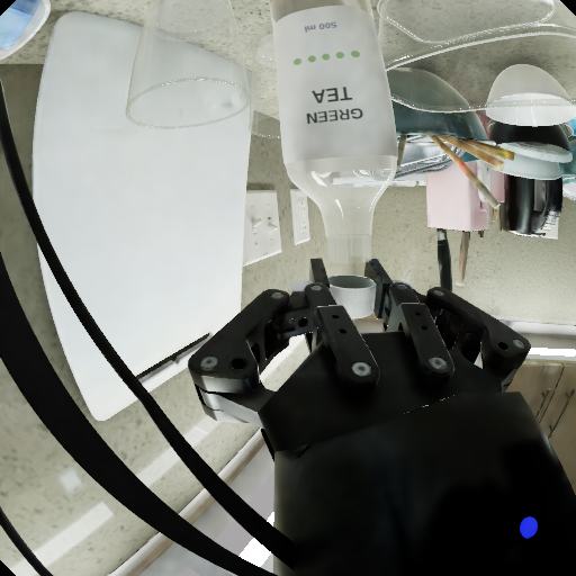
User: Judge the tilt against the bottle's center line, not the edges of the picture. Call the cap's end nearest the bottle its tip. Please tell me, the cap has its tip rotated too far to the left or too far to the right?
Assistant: Too far to the right.
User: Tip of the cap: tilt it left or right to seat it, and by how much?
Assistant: Left by 4.2°
